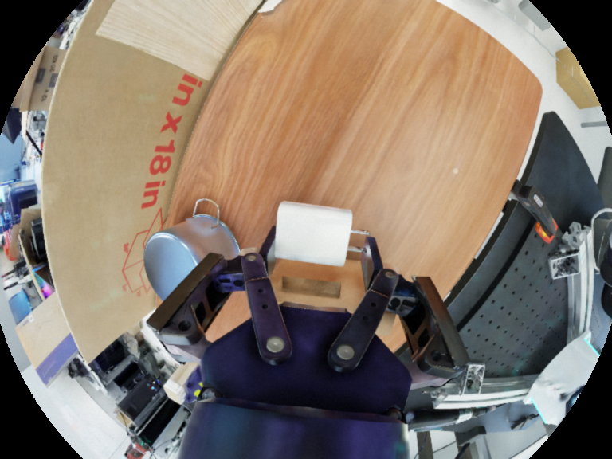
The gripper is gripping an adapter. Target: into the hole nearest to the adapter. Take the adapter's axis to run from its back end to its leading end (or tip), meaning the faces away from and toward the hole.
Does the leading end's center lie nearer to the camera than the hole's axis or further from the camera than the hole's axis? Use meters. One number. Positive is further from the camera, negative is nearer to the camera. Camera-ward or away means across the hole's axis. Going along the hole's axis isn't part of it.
-0.002
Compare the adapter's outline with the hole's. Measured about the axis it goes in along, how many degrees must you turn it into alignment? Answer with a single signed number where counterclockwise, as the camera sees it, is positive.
-6 degrees
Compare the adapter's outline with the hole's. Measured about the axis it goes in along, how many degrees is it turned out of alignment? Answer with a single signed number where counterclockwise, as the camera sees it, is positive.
+6 degrees
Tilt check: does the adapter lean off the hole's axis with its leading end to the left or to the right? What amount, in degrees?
5° left
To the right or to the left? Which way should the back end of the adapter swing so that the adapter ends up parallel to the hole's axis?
Left
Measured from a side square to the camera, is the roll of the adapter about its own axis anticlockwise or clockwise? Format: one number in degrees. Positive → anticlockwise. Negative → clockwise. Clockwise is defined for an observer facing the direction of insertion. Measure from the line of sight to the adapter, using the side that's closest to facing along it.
-1
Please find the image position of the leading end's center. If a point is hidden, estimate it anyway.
x=309, y=259
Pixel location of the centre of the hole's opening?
x=308, y=286
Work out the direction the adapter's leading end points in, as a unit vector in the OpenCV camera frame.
[-0.11, 0.96, 0.27]
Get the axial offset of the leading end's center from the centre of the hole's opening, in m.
0.023
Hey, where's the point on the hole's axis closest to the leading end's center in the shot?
x=309, y=258
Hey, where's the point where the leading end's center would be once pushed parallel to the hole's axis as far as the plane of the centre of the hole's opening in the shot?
x=308, y=287
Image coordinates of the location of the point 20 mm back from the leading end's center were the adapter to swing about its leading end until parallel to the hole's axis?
x=310, y=232
